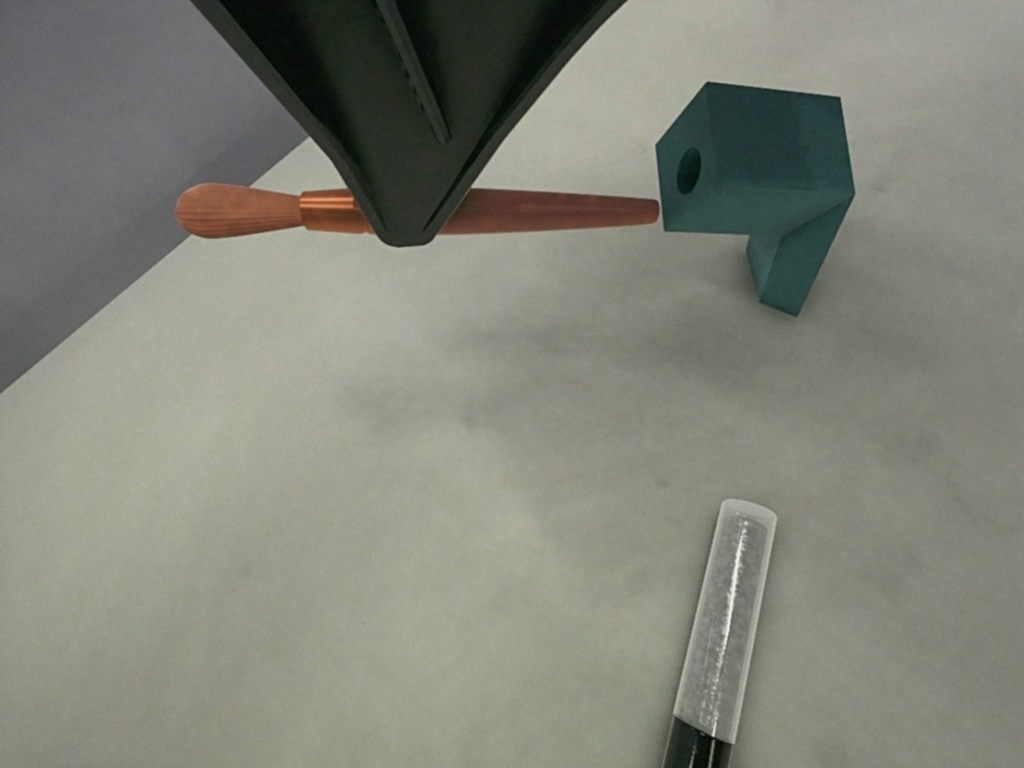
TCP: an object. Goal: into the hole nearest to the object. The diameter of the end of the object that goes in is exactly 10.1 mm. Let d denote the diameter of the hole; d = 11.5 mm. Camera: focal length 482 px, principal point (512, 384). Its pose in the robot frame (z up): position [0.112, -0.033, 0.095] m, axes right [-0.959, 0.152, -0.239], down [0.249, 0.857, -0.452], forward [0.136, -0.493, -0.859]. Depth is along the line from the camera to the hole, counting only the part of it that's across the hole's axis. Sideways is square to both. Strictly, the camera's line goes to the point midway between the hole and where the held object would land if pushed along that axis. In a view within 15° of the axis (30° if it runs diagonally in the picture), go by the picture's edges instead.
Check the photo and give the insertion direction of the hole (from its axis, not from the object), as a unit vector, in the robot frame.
[-0.91, 0.02, -0.40]
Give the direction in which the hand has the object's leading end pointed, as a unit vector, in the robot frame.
[-0.95, 0.11, -0.28]
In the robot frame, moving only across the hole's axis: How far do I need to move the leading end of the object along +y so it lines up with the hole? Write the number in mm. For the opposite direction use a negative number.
-6.5
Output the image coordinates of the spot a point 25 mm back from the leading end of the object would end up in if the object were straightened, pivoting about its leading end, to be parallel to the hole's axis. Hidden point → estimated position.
(570, 207)
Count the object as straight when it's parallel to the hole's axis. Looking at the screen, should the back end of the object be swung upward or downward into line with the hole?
upward
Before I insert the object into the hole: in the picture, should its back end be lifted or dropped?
Lifted
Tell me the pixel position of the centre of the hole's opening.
(688, 171)
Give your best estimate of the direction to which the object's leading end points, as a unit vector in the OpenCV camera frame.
[1.00, -0.02, 0.06]
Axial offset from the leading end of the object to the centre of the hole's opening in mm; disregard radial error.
6.8 mm
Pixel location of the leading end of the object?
(658, 211)
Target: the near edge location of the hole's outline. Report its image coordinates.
(700, 171)
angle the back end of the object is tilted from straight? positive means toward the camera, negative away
-9°
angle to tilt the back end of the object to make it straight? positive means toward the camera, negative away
+9°
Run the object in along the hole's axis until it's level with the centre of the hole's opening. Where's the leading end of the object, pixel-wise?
(681, 213)
